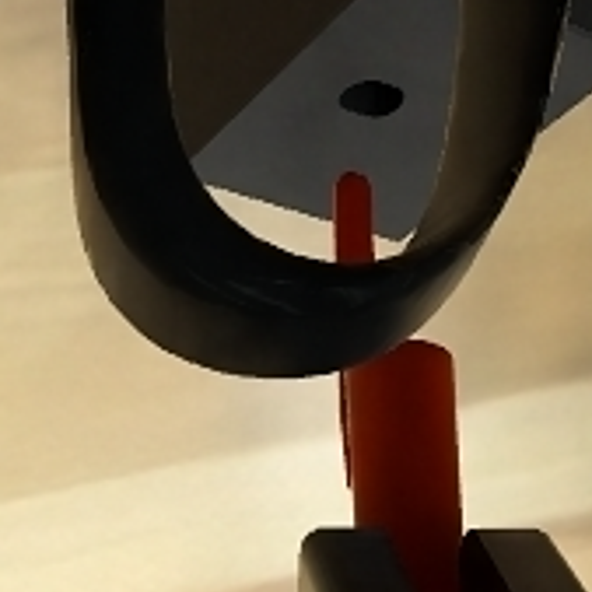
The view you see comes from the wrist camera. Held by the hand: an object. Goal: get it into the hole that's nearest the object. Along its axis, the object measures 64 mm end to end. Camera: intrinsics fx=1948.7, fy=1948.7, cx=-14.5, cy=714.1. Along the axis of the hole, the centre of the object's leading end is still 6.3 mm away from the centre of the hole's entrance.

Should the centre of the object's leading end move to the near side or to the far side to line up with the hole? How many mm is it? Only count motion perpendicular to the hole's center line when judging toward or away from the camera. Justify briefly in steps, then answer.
Leading end at [352, 176], hole at [372, 98]
Gap along the axis ≈ 6.3 mm
Pushed straight in, it lands at [348, 119]
Its miss has a component of 17.4 px to the far side
Scale that way ≈ 6.22 px/mm
Offset = 17.4 / 6.22 = 2.8 mm
Answer: near side, 2.8 mm
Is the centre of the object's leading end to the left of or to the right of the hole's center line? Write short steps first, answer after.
Leading end at [352, 176], hole at [372, 98]
Gap along the axis ≈ 6.3 mm
Pushed straight in, it lands at [348, 119]
Its miss has a component of 25.6 px left
Scale that way ≈ 10.72 px/mm
Offset = 25.6 / 10.72 = 2.4 mm
Answer: left
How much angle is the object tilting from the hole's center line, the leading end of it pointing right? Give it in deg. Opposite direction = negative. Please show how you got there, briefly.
Leading end at [352, 176]
30 mm back along its center line: [366, 460]
If it were straight, that would be at [371, 462]
The difference has a component of 4.8 px left
At about 11.29 px/mm, that's 4.8 / 11.29 = 0.4 mm
Its tail end leans asin(0.4 / 30) = 1° that way, so its leading end points right
Answer: 1
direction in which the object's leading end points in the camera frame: [0.02, -0.95, 0.33]
